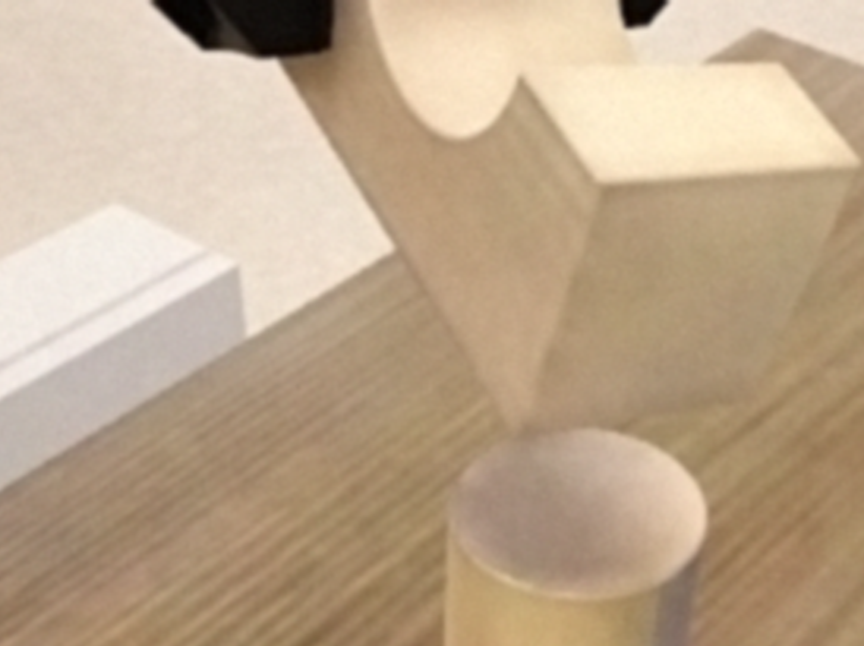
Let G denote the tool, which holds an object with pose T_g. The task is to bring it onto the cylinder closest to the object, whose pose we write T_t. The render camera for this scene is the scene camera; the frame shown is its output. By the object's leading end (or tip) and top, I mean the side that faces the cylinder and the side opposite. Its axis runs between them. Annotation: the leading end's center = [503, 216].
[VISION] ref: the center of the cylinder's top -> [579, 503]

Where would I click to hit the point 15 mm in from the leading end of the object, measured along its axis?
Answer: [538, 93]
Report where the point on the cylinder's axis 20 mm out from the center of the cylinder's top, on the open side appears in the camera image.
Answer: [590, 352]
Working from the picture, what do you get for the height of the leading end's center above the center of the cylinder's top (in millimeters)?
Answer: 26.2
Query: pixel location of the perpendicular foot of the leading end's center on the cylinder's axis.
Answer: [593, 299]
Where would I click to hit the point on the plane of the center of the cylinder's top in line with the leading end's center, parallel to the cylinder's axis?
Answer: [499, 419]
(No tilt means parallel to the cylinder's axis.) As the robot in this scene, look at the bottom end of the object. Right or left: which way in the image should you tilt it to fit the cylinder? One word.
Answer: right
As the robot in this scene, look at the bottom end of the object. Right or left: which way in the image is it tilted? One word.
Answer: left
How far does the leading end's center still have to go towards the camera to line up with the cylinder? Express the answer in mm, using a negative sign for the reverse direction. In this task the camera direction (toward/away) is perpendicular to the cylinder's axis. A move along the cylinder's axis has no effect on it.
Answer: 15.0
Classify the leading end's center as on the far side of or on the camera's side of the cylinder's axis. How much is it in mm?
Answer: 15.0 mm to the far side
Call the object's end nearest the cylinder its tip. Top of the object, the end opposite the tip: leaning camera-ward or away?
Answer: Camera-ward
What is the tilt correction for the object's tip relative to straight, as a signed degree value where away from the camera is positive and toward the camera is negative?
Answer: -6°
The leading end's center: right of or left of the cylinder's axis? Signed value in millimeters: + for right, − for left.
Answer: -9.7
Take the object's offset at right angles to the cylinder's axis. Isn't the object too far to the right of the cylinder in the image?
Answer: No
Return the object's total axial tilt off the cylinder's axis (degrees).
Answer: 14
